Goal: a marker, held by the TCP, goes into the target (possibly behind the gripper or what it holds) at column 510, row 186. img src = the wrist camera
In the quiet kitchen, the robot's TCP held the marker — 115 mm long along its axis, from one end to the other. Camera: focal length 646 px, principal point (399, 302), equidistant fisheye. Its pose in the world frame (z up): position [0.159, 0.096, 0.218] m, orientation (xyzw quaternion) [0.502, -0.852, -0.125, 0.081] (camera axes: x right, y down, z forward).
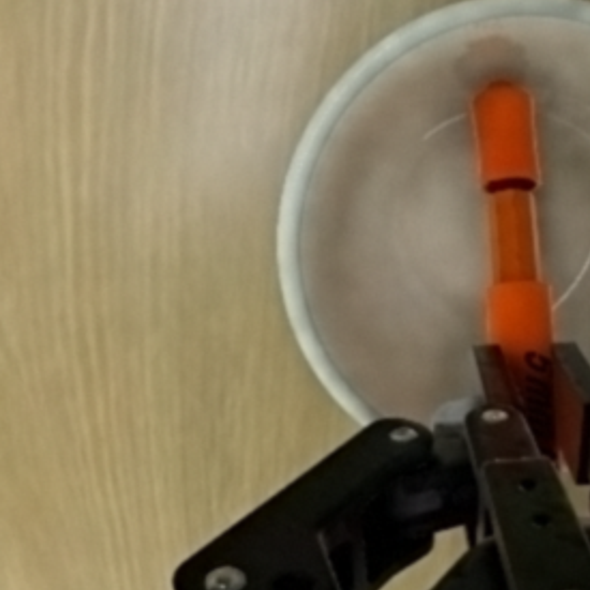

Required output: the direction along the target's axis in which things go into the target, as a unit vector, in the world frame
[0.80, -0.40, -0.45]

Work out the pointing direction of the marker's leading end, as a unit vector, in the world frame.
[0.76, -0.40, -0.51]

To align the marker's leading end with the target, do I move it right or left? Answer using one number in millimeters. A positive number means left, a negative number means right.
-0.3

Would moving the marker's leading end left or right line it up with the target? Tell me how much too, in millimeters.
right, 0.3 mm

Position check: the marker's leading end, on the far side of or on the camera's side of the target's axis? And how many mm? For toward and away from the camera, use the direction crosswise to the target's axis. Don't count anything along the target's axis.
far side, 0.5 mm

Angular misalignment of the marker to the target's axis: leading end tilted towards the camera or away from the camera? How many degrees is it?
away, 5°
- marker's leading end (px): (510, 198)
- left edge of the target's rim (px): (484, 188)
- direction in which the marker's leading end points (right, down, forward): [-0.02, -0.97, 0.24]
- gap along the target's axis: 3.4 mm
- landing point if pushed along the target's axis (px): (509, 187)
